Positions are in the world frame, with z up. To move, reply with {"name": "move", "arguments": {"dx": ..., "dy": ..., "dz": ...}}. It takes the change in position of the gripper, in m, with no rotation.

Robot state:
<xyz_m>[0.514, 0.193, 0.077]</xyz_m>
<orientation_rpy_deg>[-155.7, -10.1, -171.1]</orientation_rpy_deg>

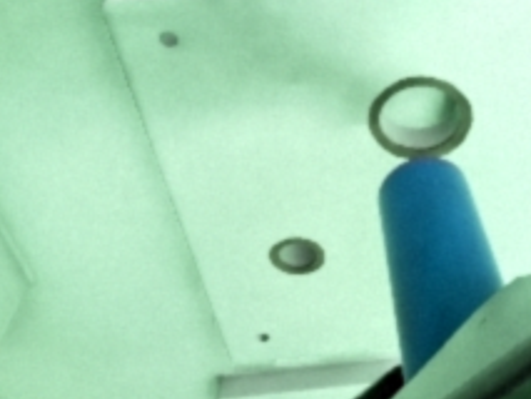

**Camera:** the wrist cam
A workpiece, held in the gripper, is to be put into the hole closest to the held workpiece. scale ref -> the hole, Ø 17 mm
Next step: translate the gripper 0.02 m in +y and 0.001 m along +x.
{"name": "move", "arguments": {"dx": 0.001, "dy": 0.020, "dz": 0.000}}
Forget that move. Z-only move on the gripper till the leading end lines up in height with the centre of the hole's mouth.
{"name": "move", "arguments": {"dx": 0.000, "dy": 0.000, "dz": -0.028}}
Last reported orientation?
[-155.7, -10.1, -171.1]
